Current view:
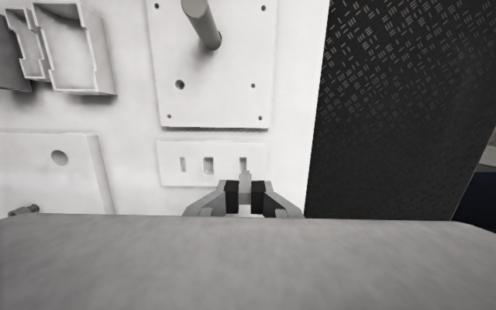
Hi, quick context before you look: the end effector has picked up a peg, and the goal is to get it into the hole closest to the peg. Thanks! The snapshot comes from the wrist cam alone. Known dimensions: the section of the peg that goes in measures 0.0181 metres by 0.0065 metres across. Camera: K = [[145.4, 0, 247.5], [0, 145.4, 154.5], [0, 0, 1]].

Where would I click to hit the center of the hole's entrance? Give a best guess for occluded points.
(242, 166)
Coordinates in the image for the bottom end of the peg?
(245, 180)
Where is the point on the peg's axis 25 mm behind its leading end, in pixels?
(244, 198)
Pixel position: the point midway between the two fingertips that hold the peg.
(245, 187)
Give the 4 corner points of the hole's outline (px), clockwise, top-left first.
(239, 157), (246, 157), (246, 175), (239, 175)
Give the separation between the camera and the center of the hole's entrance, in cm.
15.8 cm
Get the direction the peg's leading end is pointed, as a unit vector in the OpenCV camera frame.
[0.01, -0.33, 0.94]
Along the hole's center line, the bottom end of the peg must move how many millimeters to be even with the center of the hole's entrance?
Unclear from this far: roughly 26 to 43 mm. A closer look would help.
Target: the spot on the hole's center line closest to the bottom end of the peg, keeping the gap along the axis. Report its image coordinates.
(241, 180)
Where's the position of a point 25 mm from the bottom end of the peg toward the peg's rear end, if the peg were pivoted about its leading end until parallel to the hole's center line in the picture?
(245, 195)
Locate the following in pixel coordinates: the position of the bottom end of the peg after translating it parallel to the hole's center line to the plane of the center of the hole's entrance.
(246, 166)
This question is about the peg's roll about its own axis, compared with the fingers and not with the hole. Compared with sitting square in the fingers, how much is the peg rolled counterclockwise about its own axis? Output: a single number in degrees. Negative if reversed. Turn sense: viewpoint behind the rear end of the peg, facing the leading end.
0
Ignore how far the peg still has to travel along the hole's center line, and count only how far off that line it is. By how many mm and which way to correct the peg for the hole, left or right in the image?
3.7 mm left
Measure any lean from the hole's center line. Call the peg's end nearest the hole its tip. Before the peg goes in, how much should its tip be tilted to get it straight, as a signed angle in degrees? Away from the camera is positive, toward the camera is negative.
+5°
